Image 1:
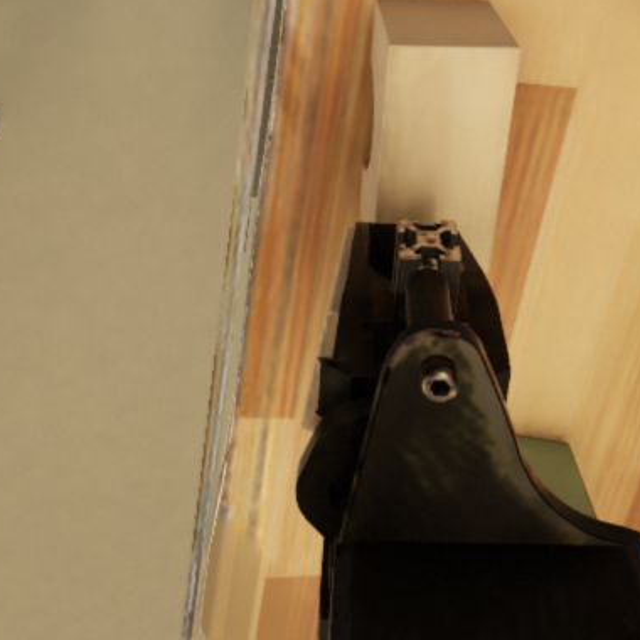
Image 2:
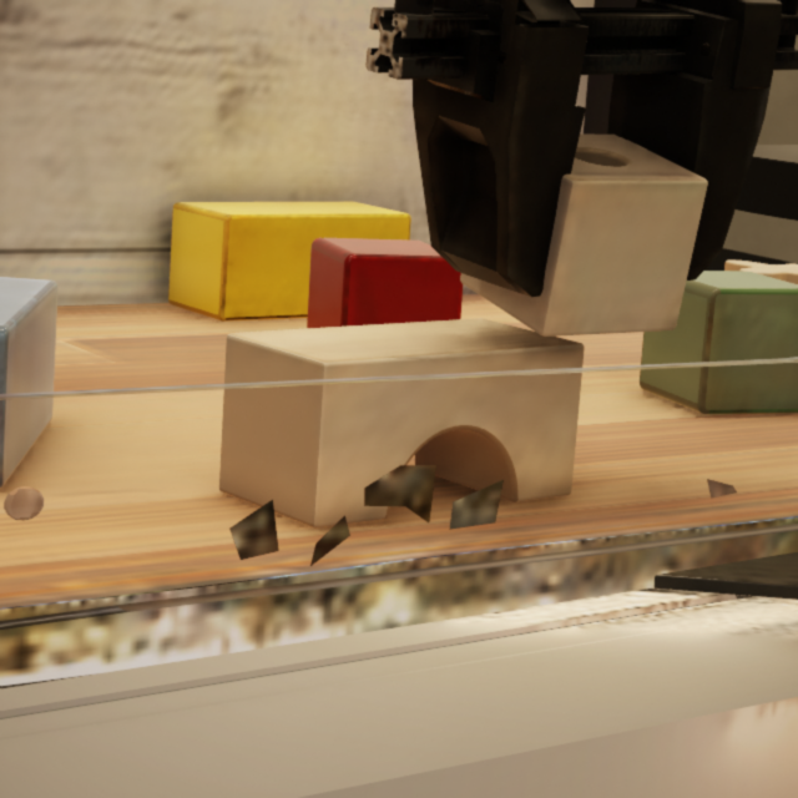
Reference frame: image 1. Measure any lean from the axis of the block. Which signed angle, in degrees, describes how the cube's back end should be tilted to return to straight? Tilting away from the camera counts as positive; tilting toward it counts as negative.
+5°
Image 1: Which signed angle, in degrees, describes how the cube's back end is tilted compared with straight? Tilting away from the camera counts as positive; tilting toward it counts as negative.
-5°
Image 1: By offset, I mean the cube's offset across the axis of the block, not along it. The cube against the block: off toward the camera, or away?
away
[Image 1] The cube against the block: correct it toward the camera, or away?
toward the camera
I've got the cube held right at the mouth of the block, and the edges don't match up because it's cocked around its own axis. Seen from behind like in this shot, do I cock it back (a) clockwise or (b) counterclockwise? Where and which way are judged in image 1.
b
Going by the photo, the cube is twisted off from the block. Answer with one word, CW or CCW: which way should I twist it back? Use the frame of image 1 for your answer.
CCW
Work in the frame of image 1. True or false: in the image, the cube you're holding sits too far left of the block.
True
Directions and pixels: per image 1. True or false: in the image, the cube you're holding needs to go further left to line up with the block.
False
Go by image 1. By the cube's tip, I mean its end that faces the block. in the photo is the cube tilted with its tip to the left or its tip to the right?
right
